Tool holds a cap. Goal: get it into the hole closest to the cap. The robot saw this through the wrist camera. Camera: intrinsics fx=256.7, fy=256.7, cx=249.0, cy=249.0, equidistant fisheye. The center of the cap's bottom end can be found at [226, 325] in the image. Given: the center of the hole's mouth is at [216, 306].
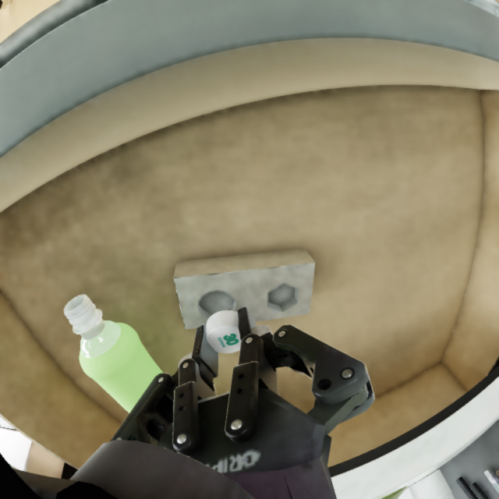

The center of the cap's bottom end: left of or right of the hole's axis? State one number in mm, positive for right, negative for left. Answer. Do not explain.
+6.0
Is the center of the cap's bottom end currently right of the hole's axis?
yes
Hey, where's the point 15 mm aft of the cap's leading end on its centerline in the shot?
[228, 339]
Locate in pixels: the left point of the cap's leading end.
[206, 326]
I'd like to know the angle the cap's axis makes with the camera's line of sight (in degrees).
44 deg
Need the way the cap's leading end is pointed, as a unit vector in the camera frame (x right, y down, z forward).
[-0.15, -0.45, 0.88]
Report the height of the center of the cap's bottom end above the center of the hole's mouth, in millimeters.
22.3 mm
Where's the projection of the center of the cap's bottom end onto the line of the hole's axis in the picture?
[218, 324]
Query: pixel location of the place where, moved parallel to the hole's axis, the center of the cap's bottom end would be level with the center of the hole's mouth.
[224, 307]
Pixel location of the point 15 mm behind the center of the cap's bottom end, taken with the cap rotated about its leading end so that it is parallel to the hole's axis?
[228, 339]
